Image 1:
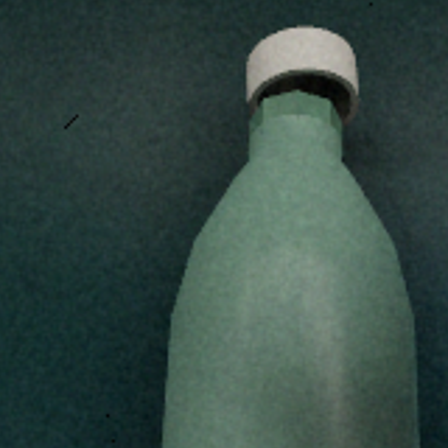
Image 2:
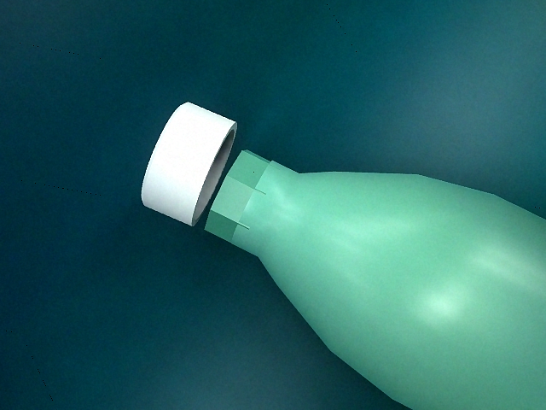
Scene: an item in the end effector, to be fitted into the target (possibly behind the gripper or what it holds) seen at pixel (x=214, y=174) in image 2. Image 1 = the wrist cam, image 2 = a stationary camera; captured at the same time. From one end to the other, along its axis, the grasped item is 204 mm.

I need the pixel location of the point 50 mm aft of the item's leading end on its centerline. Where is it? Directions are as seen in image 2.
[392, 271]

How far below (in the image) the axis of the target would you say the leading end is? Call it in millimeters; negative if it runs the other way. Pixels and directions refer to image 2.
+2.4

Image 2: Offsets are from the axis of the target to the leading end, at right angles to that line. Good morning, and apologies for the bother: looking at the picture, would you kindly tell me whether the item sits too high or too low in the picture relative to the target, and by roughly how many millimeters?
Too low, by 2.4 mm

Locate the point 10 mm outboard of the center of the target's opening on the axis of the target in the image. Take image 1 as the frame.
[305, 136]

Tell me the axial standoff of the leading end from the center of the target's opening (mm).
4.3 mm

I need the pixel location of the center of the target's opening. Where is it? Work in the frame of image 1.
[303, 106]

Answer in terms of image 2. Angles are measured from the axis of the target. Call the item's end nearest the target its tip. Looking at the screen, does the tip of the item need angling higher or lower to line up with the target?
Lower

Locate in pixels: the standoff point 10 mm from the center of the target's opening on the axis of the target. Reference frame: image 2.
[248, 188]

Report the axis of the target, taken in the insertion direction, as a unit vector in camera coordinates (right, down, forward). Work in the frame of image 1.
[-0.03, -0.92, 0.40]

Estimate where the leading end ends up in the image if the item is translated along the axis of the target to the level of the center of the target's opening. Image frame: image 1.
[295, 108]

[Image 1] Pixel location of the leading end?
[295, 121]

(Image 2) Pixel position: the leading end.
[225, 188]

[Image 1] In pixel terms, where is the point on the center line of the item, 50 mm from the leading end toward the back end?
[292, 280]

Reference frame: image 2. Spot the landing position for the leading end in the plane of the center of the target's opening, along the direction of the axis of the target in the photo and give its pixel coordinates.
[211, 182]

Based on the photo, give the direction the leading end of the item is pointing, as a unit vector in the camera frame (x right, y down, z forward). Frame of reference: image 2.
[-0.90, -0.44, 0.05]

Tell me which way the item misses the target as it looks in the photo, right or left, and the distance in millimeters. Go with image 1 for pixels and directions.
Left, 2.3 millimeters

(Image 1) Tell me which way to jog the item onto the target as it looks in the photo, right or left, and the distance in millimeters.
Right, 2.3 millimeters
